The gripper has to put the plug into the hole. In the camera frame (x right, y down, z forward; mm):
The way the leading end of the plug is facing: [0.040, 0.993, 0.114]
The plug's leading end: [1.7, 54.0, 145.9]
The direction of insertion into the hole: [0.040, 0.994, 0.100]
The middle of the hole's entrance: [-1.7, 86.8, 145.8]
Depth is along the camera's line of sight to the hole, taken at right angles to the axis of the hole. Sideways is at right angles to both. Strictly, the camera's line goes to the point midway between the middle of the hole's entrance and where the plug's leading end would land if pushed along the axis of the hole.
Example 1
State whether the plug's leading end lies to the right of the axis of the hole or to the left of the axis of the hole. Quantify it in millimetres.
4.8 mm right
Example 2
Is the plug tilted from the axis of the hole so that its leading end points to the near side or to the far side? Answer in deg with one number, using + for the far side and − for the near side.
0.8
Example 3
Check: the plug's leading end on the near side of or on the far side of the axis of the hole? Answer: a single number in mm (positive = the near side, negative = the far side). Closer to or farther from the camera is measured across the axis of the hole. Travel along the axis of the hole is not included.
-3.3
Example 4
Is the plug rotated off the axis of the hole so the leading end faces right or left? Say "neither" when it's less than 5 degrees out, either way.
neither
